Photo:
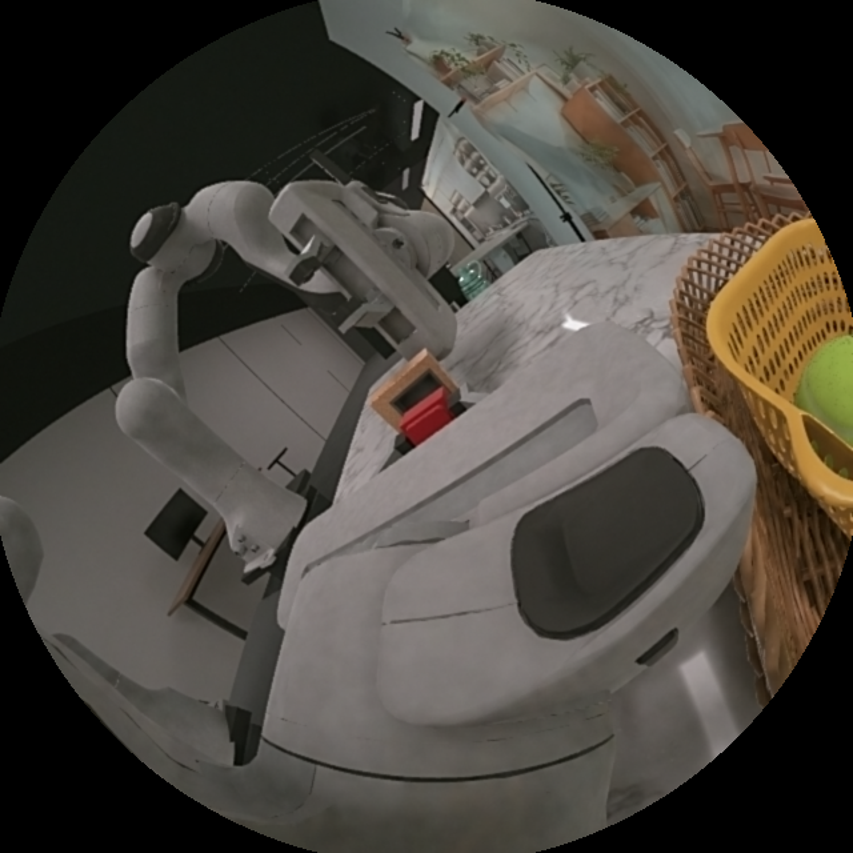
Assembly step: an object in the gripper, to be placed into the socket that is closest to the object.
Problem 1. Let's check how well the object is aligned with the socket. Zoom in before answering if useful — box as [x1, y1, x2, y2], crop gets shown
[340, 310, 510, 480]
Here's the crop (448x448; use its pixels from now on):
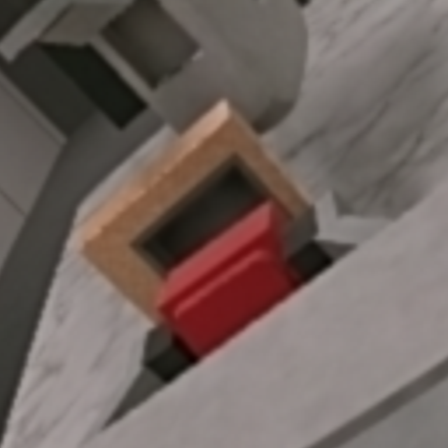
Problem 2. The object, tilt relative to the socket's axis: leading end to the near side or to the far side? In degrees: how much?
2 degrees to the far side
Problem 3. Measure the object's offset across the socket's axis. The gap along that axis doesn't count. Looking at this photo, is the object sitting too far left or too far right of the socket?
It's sitting too far right.
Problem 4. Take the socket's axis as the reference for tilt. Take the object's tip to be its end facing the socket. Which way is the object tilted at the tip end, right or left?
Right
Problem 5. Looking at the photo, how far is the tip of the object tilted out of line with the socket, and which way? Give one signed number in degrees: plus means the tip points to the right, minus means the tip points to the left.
9°
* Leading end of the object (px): (260, 286)
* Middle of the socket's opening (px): (228, 248)
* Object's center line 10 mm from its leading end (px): (257, 304)
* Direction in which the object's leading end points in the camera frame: [0.10, -0.44, 0.89]
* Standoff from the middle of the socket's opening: 29.3 mm
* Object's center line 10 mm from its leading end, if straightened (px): (264, 304)
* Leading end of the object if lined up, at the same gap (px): (235, 294)
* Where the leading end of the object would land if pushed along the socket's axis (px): (250, 241)
